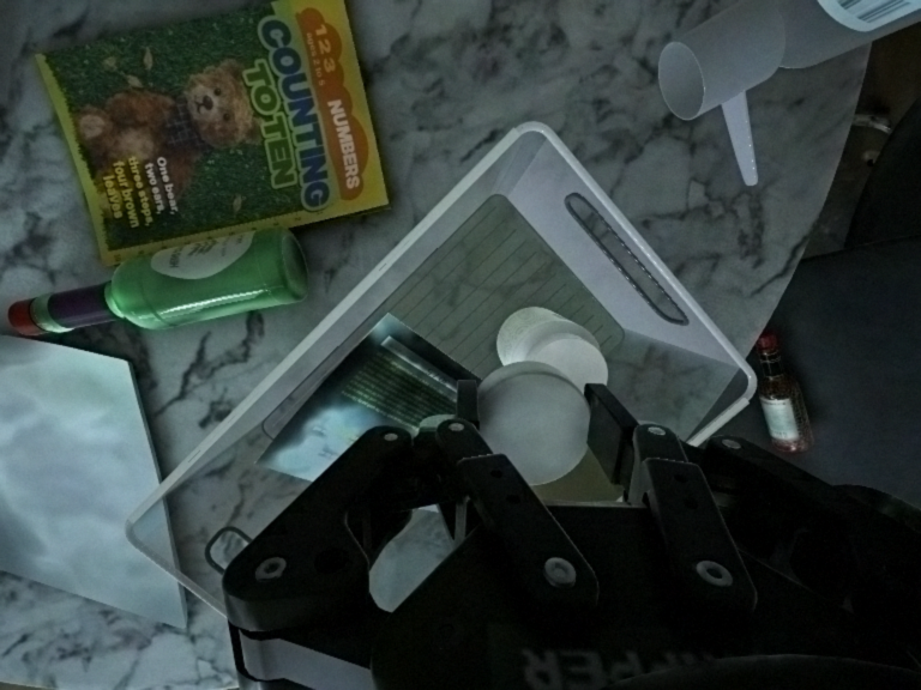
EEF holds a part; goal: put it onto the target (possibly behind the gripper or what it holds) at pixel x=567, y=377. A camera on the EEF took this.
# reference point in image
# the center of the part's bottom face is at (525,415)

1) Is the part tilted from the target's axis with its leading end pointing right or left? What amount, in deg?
1° right
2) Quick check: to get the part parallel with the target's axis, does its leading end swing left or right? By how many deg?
1° left
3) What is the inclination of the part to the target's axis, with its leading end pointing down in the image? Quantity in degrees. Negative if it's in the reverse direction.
-1
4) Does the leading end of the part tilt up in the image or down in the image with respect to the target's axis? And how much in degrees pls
1° up
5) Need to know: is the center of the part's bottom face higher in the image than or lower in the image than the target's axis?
Lower
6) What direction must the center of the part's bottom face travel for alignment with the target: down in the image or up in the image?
Up
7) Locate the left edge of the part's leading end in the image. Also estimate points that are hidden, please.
(468,415)
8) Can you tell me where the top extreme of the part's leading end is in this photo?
(527,360)
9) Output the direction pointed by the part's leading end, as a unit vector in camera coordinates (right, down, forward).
[-0.01, -0.22, 0.98]
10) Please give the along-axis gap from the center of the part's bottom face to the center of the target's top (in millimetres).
37.7
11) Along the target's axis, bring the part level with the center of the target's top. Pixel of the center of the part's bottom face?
(511,388)
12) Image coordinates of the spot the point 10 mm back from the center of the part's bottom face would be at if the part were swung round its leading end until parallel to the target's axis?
(529,424)
